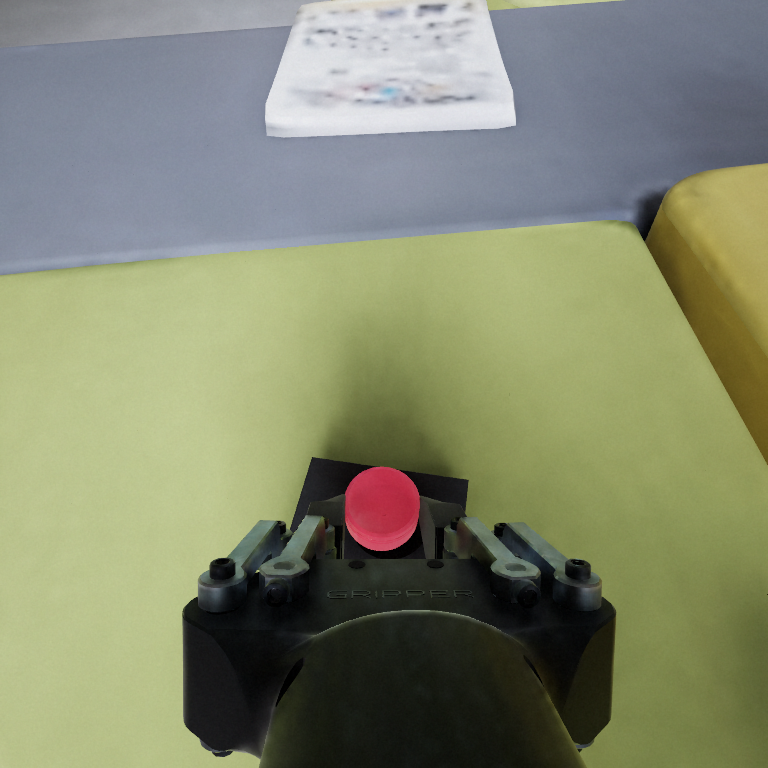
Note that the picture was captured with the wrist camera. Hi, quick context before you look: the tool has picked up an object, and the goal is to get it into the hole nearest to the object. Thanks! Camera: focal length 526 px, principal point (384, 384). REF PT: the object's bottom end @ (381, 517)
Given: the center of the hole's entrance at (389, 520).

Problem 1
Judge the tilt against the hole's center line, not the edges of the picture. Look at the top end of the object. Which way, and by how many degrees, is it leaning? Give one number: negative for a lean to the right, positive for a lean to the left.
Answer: -4°

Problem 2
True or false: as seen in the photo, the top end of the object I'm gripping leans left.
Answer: False

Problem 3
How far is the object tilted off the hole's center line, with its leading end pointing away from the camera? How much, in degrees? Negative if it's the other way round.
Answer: 1

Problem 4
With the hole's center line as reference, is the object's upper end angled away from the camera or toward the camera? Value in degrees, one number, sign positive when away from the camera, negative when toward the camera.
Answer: -1
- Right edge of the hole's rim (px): (429, 515)
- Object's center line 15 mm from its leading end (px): (382, 503)
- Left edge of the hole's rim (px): (350, 524)
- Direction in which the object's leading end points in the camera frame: [-0.02, 0.60, 0.80]
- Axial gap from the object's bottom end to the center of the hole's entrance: 2 mm
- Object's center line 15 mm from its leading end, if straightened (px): (379, 502)
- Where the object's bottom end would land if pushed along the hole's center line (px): (381, 519)
